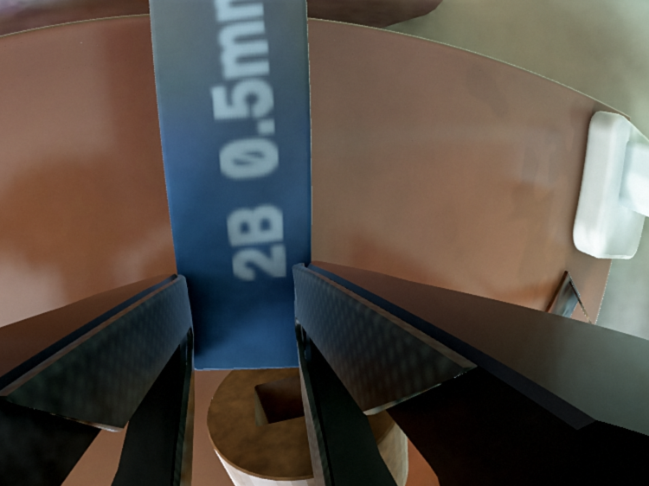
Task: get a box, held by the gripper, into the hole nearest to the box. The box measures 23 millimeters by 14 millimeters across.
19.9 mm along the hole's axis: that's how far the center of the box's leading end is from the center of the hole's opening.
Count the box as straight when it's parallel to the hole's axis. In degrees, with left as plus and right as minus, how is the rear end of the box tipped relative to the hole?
-14.1°
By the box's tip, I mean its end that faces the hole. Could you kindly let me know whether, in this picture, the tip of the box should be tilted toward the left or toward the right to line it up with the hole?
The tip should be tilted toward the right.
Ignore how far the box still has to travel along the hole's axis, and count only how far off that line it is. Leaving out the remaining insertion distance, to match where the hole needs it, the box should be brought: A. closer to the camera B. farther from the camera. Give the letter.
B
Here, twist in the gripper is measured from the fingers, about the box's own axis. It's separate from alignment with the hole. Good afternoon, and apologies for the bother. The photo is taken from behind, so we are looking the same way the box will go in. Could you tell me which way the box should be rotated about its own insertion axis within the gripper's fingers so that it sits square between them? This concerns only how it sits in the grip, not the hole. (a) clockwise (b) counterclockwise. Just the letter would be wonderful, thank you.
b
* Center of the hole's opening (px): (301, 394)
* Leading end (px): (250, 350)
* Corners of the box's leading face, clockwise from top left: (199, 334), (302, 330), (309, 368), (191, 372)
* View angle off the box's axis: 55.6°
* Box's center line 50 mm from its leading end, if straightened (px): (160, 110)
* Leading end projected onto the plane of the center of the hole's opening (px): (274, 414)
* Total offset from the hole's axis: 8.5 mm
